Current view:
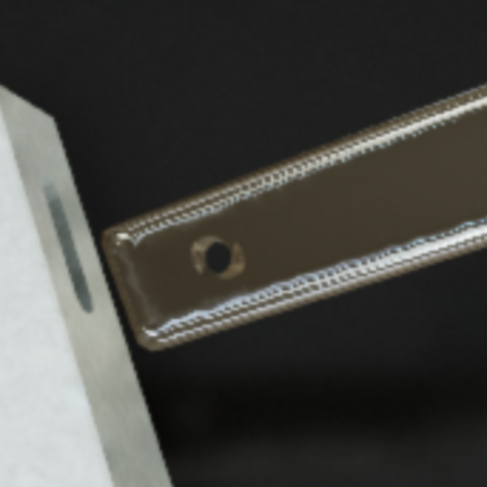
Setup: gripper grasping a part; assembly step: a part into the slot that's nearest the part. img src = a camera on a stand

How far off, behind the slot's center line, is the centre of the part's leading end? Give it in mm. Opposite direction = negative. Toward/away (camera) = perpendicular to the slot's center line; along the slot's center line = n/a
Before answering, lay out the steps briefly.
Leading end at [120, 291], slot at [67, 243]
Gap along the axis ≈ 1.9 mm
Pushed straight in, it lands at [106, 295]
Its miss has a component of 20.3 px away from the viewer
Scale that way ≈ 1.82 px/mm
Offset = 20.3 / 1.82 = 11.2 mm
Answer: 11.2
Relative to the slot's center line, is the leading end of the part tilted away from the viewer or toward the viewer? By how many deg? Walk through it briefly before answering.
If it were straight, the part would be seen about 78° from end-on
It's seen about 71° from end-on
Its tail end leans 78 - 71 = 7° toward the viewer, so its leading end points away from the viewer
Answer: 7° away
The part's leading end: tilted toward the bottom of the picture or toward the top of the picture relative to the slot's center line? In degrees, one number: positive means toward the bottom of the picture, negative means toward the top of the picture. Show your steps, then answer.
Leading end at [120, 291]
30 mm back along its center line: [348, 210]
If it were straight, that would be at [358, 224]
The difference has a component of 17.2 px toward the top of the picture
At about 9.06 px/mm, that's 17.2 / 9.06 = 1.9 mm
Its tail end leans asin(1.9 / 30) = 4° that way, so its leading end points toward the bottom of the picture
Answer: 4
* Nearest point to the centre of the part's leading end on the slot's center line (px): [81, 238]
